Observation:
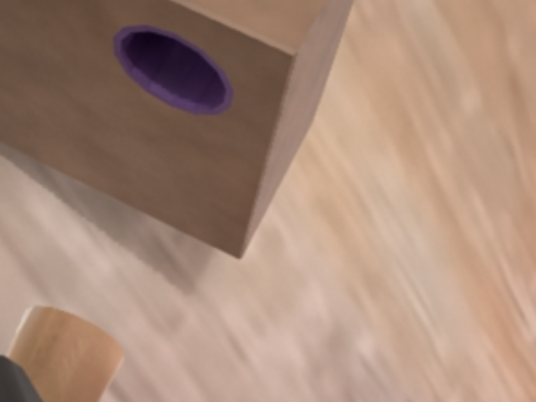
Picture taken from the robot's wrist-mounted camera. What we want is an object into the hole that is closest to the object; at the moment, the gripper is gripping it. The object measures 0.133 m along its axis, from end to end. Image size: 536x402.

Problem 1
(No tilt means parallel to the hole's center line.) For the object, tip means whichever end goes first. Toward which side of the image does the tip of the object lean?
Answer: Left
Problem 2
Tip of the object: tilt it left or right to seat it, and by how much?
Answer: Right by 3°
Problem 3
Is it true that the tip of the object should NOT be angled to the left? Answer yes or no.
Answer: yes
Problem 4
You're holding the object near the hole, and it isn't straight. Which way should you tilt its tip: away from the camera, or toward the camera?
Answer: toward
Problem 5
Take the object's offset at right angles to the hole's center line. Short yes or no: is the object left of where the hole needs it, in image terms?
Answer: No
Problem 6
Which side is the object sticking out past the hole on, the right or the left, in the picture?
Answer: right
